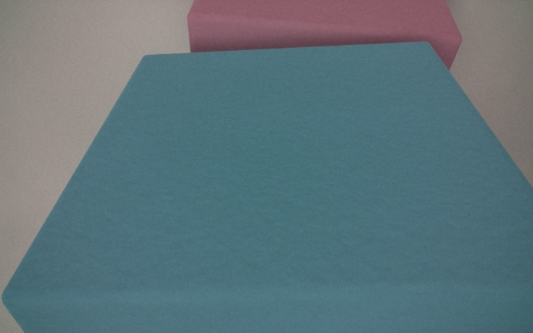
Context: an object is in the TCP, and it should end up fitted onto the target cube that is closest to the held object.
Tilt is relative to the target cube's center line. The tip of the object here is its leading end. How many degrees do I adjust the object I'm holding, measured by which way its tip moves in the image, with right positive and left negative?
4°

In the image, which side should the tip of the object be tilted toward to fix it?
Right

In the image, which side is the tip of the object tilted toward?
Left

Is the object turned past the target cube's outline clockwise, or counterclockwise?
counterclockwise

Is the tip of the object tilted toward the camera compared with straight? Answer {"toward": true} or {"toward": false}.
{"toward": false}

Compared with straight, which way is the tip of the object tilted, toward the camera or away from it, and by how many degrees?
Away from the camera, 9°

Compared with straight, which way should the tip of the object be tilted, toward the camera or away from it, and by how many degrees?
Toward the camera, 9°

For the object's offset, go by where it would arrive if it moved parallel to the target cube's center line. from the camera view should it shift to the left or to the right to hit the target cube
to the right
